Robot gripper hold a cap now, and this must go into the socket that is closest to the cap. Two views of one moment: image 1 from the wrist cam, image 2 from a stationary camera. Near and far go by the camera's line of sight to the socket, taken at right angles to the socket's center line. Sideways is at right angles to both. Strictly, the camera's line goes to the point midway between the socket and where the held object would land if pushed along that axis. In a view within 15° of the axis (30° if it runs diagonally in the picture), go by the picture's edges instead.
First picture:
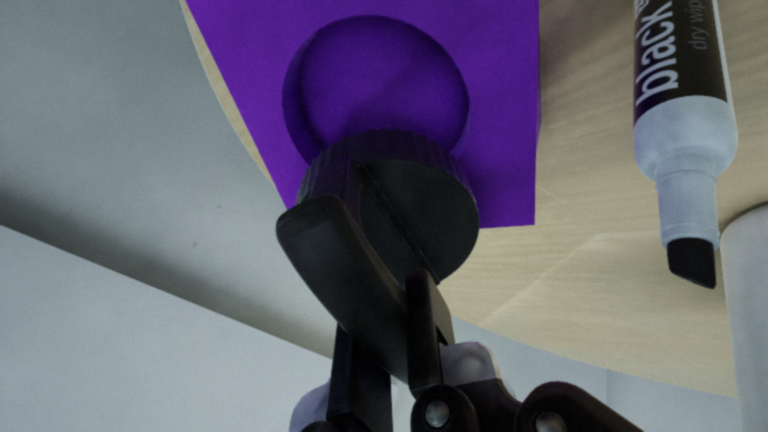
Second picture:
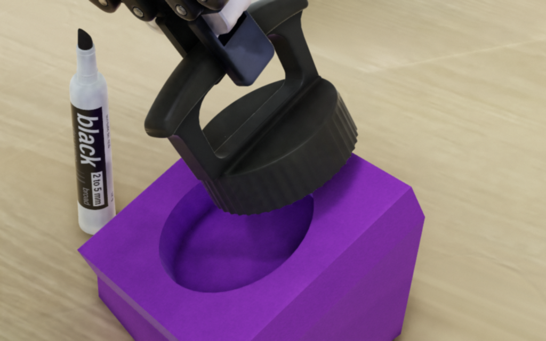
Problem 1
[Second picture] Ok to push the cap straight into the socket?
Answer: Not yet. Swing the cap's tail end 13 degrees towards the camera, pivoting on its leading end. Shift the cap 31 mm left and 8 mm towards the camera. Then push it straight in.
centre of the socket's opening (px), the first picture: (373, 121)
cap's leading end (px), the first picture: (383, 204)
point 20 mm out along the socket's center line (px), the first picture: (361, 146)
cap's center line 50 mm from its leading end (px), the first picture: (392, 306)
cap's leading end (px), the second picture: (283, 162)
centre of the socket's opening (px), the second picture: (234, 224)
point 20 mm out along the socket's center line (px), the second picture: (216, 194)
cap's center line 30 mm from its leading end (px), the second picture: (253, 106)
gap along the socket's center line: 9 mm
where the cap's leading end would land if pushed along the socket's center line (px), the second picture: (291, 176)
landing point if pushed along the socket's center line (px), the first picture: (387, 192)
